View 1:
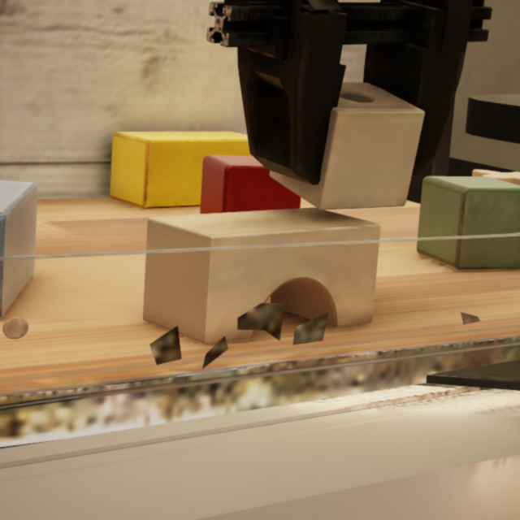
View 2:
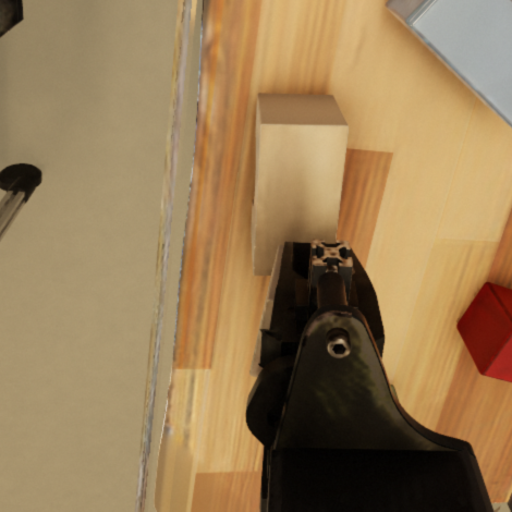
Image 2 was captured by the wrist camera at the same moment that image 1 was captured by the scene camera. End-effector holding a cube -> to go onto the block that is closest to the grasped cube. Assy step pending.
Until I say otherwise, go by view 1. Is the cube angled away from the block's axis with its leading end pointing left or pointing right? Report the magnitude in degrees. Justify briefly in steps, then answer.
Leading end at (336, 191)
20 mm back along its center line: (348, 126)
If it were straight, that would be at (342, 123)
The difference has a component of 6.5 px right
At about 3.48 px/mm, that's 6.5 / 3.48 = 1.9 mm
Its tail end leans asin(1.9 / 20) = 5° that way, so its leading end points left
Final answer: 5° left

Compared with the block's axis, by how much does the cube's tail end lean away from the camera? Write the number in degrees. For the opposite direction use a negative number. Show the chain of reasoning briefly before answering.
If it were straight, the cube would be seen about 82° from end-on
It's seen about 73° from end-on
Its tail end leans 82 - 73 = 9° towards the camera, so its leading end points away from the camera
Final answer: -9

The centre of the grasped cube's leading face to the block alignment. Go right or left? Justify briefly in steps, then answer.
Leading end at (336, 191), block at (267, 220)
Gap along the axis ≈ 6.0 mm
Pushed straight on, it lands at (335, 211)
Its miss has a component of 67.1 px right
Scale that way ≈ 3.52 px/mm
Offset = 67.1 / 3.52 = 19.1 mm
Final answer: left

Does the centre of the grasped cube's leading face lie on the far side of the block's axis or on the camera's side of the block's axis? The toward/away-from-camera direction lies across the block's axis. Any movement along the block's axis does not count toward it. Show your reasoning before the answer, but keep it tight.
View 1: leading end at (336, 191), block at (267, 220)
View 2: leading end at (310, 287), block at (299, 205)
Let g be the gap along the axis, d the offset away from view 1's camera, and s the offset to the right in view 1
s ≈ 19.1 mm
In view 1 it looks 9.7 mm out along the axis: 0.99 g + 0.16 d = 9.7
In view 2 it looks 28.9 mm out along the axis: 0.55 g + 0.69 d + 0.47 s = 28.9
Solving: g = 5.9 mm, d = 24.2 mm
Final answer: far side

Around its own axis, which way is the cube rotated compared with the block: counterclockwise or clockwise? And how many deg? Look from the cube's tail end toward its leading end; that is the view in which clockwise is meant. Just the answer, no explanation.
8° clockwise

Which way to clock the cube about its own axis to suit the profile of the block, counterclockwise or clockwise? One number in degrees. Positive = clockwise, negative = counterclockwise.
-8

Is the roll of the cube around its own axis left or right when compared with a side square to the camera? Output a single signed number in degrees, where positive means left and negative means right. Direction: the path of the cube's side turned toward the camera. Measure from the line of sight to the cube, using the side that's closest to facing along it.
-36
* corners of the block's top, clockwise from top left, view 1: (145, 216), (314, 206), (383, 223), (211, 235)
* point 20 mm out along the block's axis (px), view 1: (272, 148)
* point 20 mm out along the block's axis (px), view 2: (306, 240)
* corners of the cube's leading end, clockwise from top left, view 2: (278, 242), (360, 260), (339, 328), (262, 312)
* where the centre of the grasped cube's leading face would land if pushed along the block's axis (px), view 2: (307, 275)

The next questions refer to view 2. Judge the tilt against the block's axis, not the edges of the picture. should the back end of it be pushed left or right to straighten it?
right
